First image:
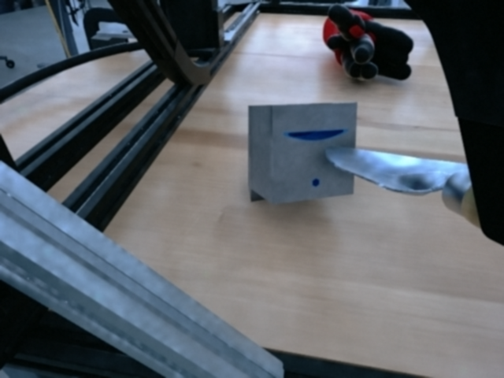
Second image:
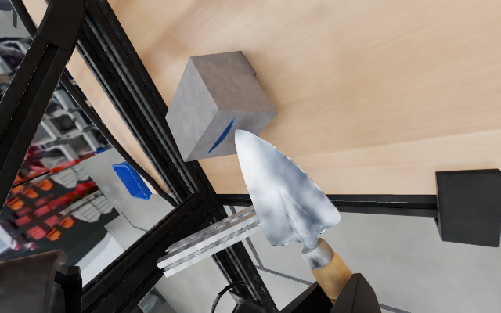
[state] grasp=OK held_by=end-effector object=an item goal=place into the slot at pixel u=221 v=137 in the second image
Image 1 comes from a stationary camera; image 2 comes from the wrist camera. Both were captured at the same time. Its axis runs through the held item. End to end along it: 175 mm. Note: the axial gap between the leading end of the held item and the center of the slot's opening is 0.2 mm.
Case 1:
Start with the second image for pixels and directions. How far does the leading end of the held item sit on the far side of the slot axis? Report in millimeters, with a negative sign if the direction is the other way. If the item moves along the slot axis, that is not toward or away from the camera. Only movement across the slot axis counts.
-1
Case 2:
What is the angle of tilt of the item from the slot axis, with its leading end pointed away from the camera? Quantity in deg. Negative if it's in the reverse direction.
-4
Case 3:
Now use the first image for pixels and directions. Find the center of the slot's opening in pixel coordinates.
[316, 135]
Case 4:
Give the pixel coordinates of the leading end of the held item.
[329, 146]
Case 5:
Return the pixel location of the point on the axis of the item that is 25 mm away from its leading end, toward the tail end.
[358, 159]
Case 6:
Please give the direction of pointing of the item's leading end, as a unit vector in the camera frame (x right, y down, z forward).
[-0.33, -0.34, 0.88]
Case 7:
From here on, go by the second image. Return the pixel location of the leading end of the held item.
[235, 129]
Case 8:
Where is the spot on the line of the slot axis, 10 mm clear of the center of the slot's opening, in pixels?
[228, 150]
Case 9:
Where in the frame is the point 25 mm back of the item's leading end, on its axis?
[258, 161]
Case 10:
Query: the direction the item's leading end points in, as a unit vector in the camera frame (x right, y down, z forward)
[-0.56, -0.80, 0.23]
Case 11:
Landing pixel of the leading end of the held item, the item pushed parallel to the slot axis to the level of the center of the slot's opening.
[235, 129]
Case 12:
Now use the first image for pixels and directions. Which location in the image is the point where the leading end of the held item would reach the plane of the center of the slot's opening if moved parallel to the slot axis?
[329, 146]
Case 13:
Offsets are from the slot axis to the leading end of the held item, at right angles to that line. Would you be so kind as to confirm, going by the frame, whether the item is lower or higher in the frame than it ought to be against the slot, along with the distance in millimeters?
Lower, 5 mm
